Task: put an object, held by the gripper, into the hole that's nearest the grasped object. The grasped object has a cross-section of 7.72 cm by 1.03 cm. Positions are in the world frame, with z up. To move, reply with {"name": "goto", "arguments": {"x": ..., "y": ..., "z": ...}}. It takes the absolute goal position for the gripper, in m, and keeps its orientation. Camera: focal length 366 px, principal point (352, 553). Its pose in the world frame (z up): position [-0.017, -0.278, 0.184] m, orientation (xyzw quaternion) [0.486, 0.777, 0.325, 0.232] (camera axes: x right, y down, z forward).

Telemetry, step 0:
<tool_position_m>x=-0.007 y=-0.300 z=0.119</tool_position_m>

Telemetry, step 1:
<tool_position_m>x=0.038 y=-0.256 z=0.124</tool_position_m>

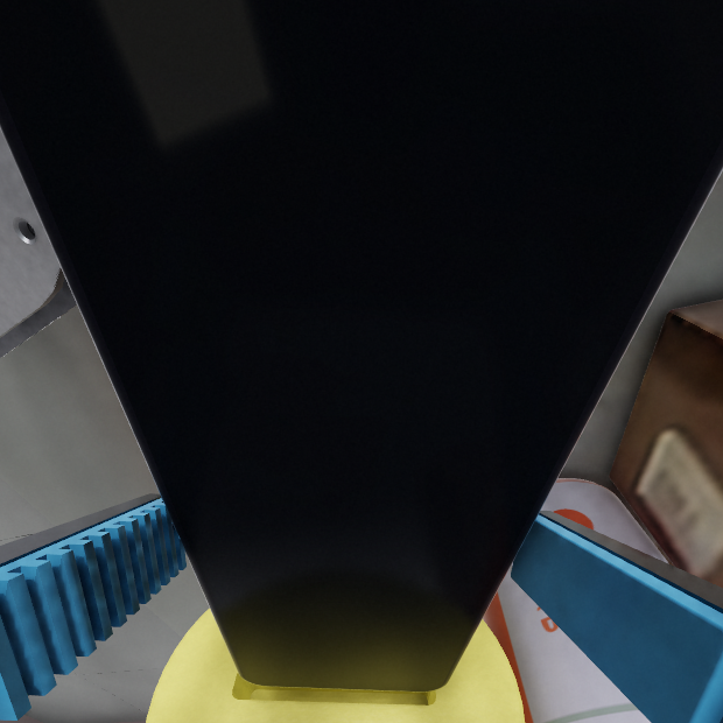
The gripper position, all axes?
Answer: x=0.038 y=-0.256 z=0.124

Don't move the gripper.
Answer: {"name": "goto", "arguments": {"x": 0.038, "y": -0.256, "z": 0.124}}
